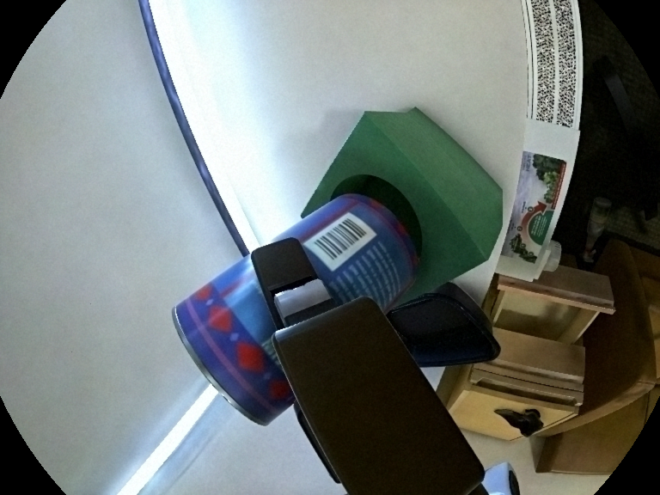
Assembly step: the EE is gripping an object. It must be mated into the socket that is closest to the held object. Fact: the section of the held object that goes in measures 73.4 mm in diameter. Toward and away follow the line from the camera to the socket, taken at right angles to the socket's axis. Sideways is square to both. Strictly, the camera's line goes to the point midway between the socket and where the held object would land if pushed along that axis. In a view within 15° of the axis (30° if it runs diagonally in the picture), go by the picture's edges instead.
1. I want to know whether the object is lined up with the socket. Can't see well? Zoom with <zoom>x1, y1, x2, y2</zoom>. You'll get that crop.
<zoom>100, 60, 460, 420</zoom>
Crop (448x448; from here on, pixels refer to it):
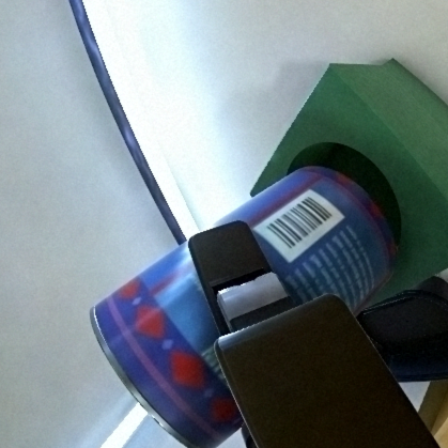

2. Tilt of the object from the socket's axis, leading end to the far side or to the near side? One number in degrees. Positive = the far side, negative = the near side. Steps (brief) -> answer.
If it were straight, the object would be seen about 45° from end-on
It's seen about 55° from end-on
Its back end leans 55 - 45 = 10° to the far side, so its leading end points to the near side
Final answer: -10

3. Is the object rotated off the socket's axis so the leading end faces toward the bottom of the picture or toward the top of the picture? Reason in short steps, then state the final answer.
Leading end at (336, 230)
50 mm back along its center line: (263, 291)
If it were straight, that would be at (263, 278)
The difference has a component of 11.8 px toward the bottom of the picture
At about 2.34 px/mm, that's 11.8 / 2.34 = 5.0 mm
Its back end leans asin(5.0 / 50) = 6° that way, so its leading end points toward the top of the picture
Final answer: Up

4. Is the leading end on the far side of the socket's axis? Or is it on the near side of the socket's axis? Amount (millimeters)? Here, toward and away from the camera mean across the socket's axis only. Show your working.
Leading end at (336, 230), socket at (335, 213)
Gap along the axis ≈ 8.0 mm
Pushed straight in, it lands at (344, 224)
Its miss has a component of 1.6 px to the near side
Scale that way ≈ 1.36 px/mm
Offset = 1.6 / 1.36 = 1.2 mm
Final answer: 1.2 mm to the near side

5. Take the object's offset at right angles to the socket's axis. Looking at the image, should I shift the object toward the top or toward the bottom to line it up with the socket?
Shift it toward the top of the image.

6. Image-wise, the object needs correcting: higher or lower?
Higher
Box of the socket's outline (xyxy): [284, 142, 401, 276]
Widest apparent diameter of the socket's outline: 144 px
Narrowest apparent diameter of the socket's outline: 105 px
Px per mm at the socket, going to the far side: 1.4
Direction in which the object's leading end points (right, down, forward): [0.71, -0.53, 0.46]
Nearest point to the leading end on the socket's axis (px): (326, 219)
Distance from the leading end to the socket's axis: 7.7 mm
